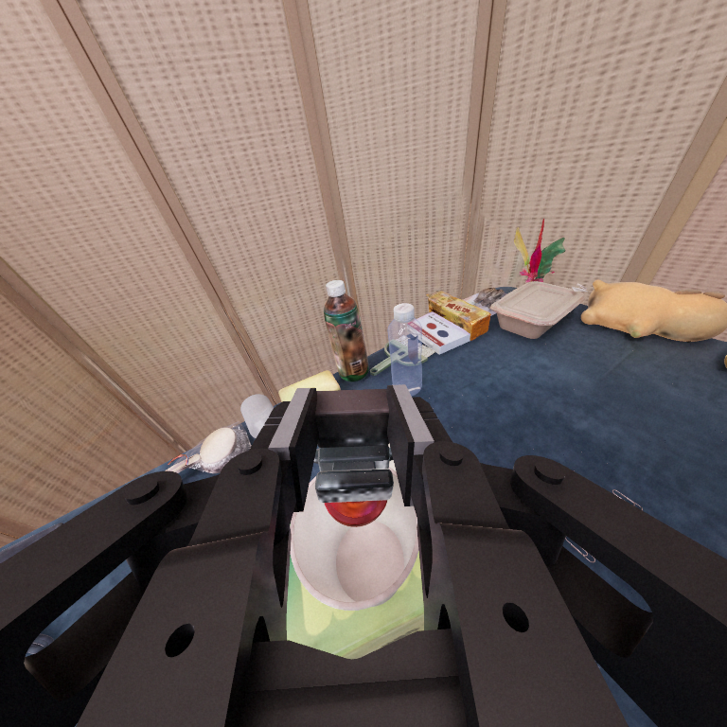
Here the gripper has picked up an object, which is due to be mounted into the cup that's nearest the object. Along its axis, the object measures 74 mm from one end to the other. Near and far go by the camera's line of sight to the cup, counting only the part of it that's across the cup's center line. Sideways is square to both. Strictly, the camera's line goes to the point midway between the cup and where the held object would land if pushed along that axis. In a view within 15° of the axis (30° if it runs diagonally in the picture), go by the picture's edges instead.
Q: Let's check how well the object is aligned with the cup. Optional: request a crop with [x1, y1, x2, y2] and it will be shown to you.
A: [220, 270, 570, 620]
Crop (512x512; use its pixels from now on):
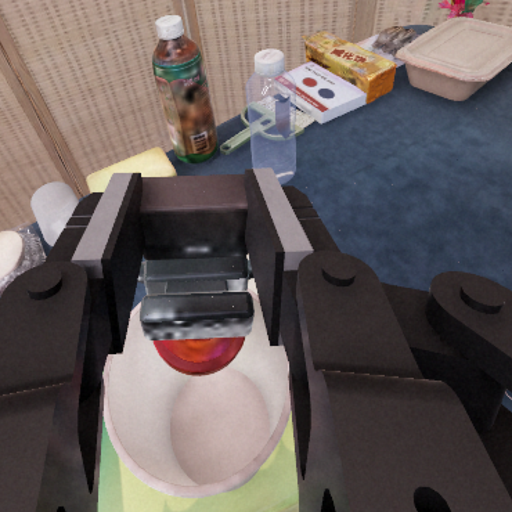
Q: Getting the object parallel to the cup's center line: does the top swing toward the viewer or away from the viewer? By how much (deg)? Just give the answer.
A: 4.0° away
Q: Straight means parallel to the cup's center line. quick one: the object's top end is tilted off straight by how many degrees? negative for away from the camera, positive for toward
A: +4.0°
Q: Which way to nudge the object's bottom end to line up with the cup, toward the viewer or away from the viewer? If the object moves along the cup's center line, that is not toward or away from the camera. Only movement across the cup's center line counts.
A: toward
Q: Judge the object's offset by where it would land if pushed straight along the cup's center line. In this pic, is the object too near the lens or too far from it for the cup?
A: Too far
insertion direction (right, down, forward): [0.14, 0.76, 0.63]
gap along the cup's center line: 9.4 mm
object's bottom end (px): (199, 324)
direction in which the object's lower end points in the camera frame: [0.00, 0.76, 0.64]
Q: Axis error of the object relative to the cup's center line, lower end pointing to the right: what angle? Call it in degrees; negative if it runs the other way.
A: -7.3
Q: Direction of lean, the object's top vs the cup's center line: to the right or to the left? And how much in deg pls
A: 7.3° right
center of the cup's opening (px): (196, 364)
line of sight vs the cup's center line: 21.2°
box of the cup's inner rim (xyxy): [109, 280, 287, 484]
